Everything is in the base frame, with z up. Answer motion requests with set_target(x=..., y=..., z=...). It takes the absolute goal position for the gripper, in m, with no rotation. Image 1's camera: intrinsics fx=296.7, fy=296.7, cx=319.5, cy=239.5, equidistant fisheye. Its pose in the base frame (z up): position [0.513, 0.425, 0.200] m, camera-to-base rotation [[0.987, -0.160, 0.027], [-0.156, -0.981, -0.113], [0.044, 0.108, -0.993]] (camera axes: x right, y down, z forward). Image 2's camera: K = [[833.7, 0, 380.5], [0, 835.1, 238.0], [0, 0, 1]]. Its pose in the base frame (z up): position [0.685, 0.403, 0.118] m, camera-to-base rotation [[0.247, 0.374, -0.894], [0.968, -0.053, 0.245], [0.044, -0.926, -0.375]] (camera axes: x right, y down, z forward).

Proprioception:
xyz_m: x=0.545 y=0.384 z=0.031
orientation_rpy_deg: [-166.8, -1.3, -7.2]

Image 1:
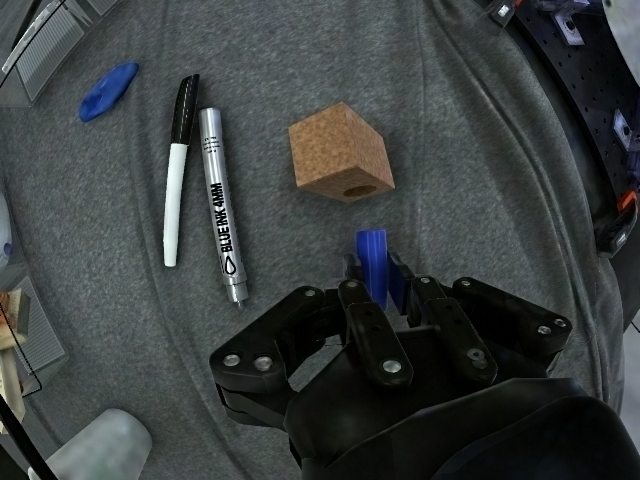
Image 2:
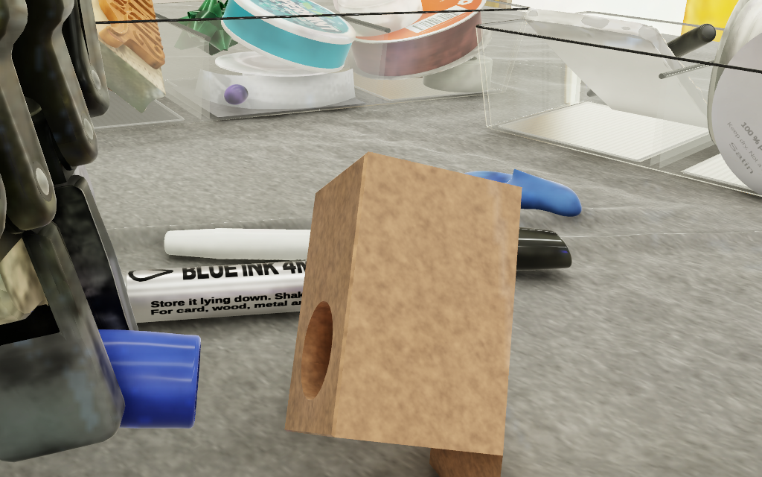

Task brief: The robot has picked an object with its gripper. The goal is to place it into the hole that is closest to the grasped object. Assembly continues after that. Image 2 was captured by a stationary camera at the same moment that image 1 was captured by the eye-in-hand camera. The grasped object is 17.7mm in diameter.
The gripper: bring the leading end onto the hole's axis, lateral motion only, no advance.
set_target(x=0.542, y=0.386, z=0.039)
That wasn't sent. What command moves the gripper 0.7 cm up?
set_target(x=0.545, y=0.384, z=0.038)
